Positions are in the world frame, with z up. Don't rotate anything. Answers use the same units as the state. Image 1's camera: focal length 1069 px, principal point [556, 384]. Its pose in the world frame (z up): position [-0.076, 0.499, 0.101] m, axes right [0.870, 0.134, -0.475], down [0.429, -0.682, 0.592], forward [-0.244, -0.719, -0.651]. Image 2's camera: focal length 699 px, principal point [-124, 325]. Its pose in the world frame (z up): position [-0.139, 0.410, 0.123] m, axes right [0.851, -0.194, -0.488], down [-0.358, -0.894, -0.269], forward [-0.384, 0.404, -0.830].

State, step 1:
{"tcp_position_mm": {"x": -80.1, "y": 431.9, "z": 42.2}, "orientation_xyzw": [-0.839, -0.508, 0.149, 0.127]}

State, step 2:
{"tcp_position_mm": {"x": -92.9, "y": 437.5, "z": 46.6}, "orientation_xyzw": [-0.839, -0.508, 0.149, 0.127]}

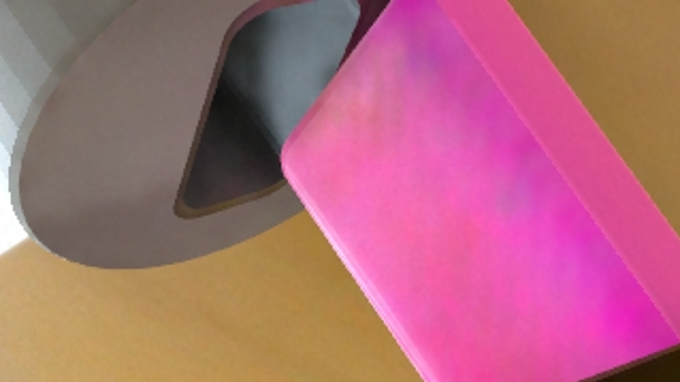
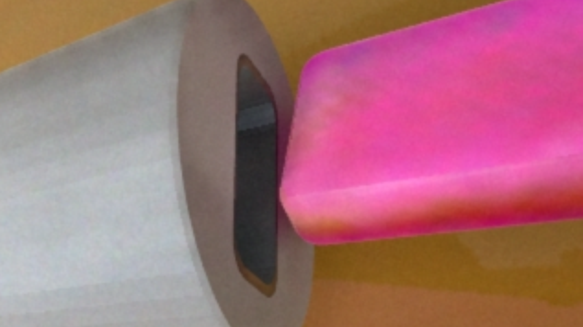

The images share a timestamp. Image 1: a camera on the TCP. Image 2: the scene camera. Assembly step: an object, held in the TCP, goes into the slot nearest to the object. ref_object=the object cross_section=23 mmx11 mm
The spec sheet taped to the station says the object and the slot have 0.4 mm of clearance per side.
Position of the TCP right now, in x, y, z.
{"x": -92.9, "y": 437.5, "z": 46.6}
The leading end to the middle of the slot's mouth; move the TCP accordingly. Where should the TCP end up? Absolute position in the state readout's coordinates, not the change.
{"x": -98.7, "y": 433.6, "z": 52.9}
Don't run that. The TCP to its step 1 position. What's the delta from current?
{"x": 12.8, "y": -5.6, "z": -4.4}
